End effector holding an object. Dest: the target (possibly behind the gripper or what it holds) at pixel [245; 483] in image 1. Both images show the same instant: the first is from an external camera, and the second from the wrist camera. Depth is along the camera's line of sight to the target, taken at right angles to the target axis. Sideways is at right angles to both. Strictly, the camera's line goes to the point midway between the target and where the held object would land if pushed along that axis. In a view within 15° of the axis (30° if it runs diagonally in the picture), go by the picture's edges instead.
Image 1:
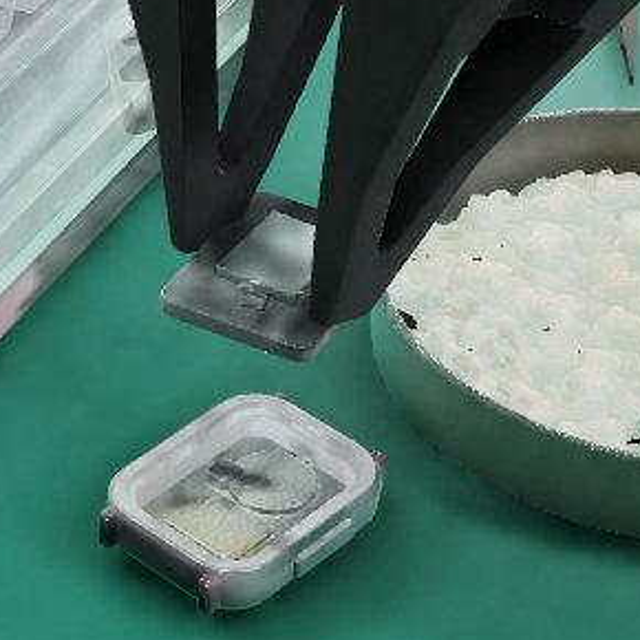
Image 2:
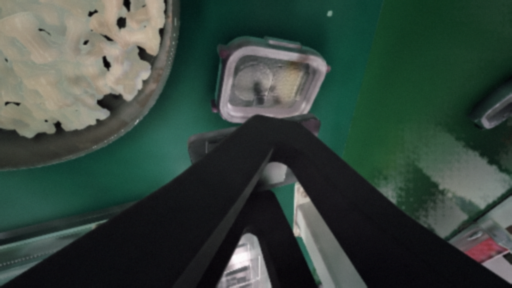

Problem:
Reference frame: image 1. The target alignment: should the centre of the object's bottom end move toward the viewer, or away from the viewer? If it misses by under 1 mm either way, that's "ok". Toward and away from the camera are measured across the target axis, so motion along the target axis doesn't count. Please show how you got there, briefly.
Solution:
Image 1: leading end at [279, 281], target at [245, 483]
Image 2: leading end at [255, 158], target at [272, 89]
Let g be the gap along the axis, d the offset away from image 1's camera, and s the offset to the right in image 1
s ≈ 3.1 mm
In image 1 it looks 35.6 mm out along the axis: 0.76 g + 0.65 d = 35.6
In image 2 it looks -16.3 mm across the axis (right is positive): -0.99 d + 0.14 s = -16.3
Solving: g = 32.4 mm, d = 16.9 mm
Answer: toward

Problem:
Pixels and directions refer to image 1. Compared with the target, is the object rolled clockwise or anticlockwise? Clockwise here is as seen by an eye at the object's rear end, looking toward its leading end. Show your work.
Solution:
Across its leading end, its midline runs from [205, 255] to [355, 307]
Matched to the target, that would run from [216, 245] to [344, 317]
So it's rolled about 14° anticlockwise
Answer: anticlockwise

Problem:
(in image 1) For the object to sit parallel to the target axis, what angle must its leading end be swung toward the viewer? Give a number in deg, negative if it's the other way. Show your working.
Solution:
Leading end at [279, 281]
10 mm back along its center line: [283, 234]
If it were straight, that would be at [283, 234]
The difference has a component of 0.6 px toward the viewer
At about 3.34 px/mm, that's 0.6 / 3.34 = 0.2 mm
Its rear end leans asin(0.2 / 10) = 1° that way, so its leading end points away from the viewer
Answer: +1
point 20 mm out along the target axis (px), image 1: [252, 395]
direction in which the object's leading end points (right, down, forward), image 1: [0.00, 0.80, 0.60]
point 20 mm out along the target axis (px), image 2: [290, 117]
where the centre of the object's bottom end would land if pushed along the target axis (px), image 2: [234, 103]
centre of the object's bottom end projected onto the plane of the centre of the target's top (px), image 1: [267, 424]
